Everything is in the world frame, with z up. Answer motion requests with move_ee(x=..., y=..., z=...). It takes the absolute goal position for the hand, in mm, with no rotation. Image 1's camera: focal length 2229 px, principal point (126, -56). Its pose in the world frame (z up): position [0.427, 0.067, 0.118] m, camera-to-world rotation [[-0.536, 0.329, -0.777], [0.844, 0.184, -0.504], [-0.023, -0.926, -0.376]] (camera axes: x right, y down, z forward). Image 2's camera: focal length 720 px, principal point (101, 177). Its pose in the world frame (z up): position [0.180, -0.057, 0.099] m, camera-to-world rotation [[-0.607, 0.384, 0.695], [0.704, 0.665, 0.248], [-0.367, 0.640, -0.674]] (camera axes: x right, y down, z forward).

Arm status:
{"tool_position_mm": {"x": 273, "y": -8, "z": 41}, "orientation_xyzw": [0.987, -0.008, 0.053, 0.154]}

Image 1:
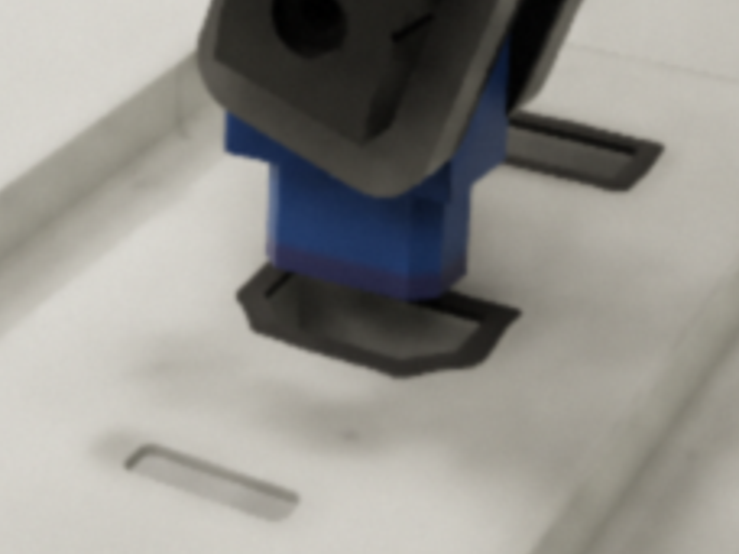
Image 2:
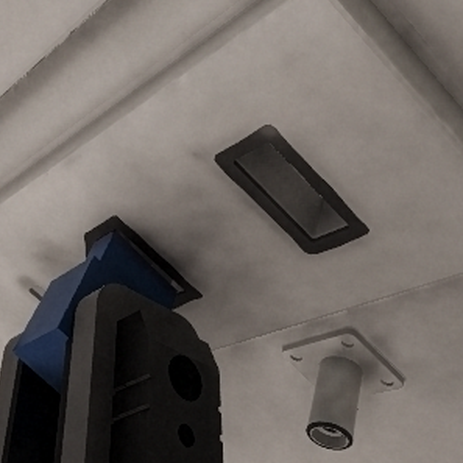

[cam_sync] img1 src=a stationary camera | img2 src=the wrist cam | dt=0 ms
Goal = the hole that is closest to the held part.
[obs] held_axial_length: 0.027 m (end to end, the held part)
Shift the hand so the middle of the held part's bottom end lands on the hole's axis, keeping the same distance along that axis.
move_ee(x=276, y=-6, z=41)
